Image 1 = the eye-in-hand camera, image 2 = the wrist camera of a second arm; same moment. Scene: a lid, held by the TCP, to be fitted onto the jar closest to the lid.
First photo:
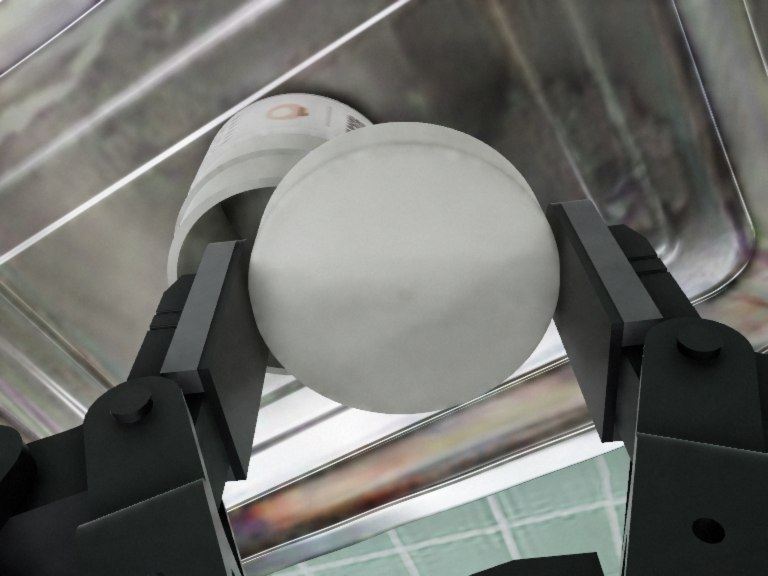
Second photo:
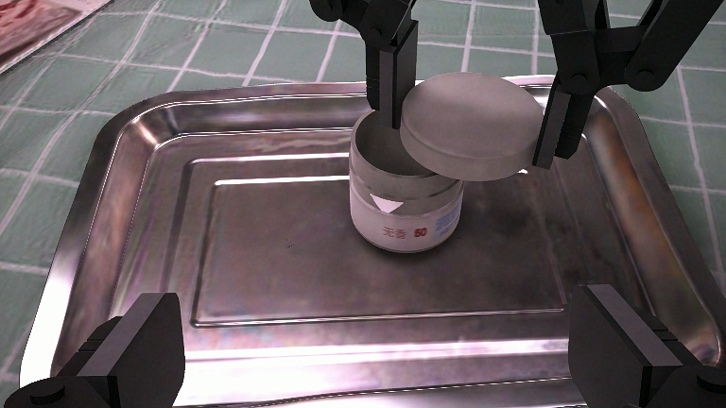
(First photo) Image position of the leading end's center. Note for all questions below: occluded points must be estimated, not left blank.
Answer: (402,263)

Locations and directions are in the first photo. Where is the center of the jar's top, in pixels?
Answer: (287,285)

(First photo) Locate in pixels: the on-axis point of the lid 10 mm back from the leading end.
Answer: (404,291)

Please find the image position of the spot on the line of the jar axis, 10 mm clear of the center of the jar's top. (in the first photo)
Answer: (282,315)

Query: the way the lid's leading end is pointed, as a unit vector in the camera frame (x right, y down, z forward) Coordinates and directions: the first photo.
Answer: [-0.02, -0.50, 0.87]

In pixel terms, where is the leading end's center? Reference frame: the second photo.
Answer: (469,135)

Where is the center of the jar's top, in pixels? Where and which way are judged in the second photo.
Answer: (408,137)

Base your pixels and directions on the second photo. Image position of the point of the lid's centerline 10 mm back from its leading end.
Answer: (472,114)

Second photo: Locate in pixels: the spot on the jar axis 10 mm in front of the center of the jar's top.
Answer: (409,118)

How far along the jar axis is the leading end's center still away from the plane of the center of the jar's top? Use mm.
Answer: 4.7 mm

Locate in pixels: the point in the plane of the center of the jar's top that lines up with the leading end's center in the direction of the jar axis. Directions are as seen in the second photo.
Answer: (467,143)

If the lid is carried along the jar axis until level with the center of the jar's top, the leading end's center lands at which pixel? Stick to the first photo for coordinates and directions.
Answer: (400,250)

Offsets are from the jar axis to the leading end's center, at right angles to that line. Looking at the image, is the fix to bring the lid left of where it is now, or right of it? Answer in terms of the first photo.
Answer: The fix is to bring it left.

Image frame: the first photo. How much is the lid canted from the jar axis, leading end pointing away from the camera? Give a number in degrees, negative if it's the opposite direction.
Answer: 3

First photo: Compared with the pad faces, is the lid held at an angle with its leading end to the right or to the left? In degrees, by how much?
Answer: 0 degrees

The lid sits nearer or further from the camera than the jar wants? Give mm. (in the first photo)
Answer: Nearer, 9.1 mm.

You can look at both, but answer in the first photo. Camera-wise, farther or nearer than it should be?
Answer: Nearer

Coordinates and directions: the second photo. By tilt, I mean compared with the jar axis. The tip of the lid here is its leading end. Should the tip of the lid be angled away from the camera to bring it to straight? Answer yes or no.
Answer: yes

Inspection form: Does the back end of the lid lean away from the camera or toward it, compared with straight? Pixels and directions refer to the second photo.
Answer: The back end leans 3° away from the camera.
